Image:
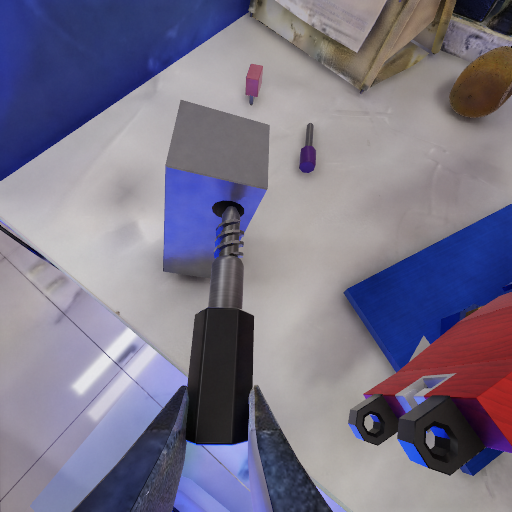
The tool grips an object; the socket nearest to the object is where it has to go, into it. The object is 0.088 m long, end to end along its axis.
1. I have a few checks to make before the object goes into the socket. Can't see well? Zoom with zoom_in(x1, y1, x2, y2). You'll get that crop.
zoom_in(150, 140, 330, 320)
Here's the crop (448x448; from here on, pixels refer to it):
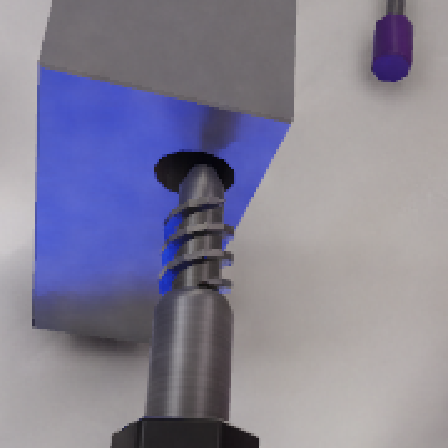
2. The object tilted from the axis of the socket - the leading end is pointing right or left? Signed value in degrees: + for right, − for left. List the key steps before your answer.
Leading end at (203, 170)
30 mm back along its center line: (193, 326)
If it were straight, that would be at (188, 324)
The difference has a component of 4.7 px right
At about 6.23 px/mm, that's 4.7 / 6.23 = 0.8 mm
Its rear end leans asin(0.8 / 30) = 2° that way, so its leading end points left
Answer: -2
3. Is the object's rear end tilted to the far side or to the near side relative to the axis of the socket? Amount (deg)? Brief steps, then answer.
Leading end at (203, 170)
30 mm back along its center line: (193, 326)
If it were straight, that would be at (188, 324)
The difference has a component of 1.3 px to the far side
At about 2.38 px/mm, that's 1.3 / 2.38 = 0.5 mm
Its rear end leans asin(0.5 / 30) = 1° that way, so its leading end points to the near side
Answer: Far side, 1 degree
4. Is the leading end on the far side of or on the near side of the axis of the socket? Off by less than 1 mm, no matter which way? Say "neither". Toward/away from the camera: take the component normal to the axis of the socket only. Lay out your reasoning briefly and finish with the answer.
Leading end at (203, 170), socket at (194, 175)
Gap along the axis ≈ 3.1 mm
Pushed straight in, it lands at (204, 156)
Its miss has a component of 20.2 px to the near side
Scale that way ≈ 3.15 px/mm
Offset = 20.2 / 3.15 = 6.4 mm
Answer: Near side
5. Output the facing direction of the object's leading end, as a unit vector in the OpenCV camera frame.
[0.02, -0.91, 0.42]
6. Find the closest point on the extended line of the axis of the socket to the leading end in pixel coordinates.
(193, 189)
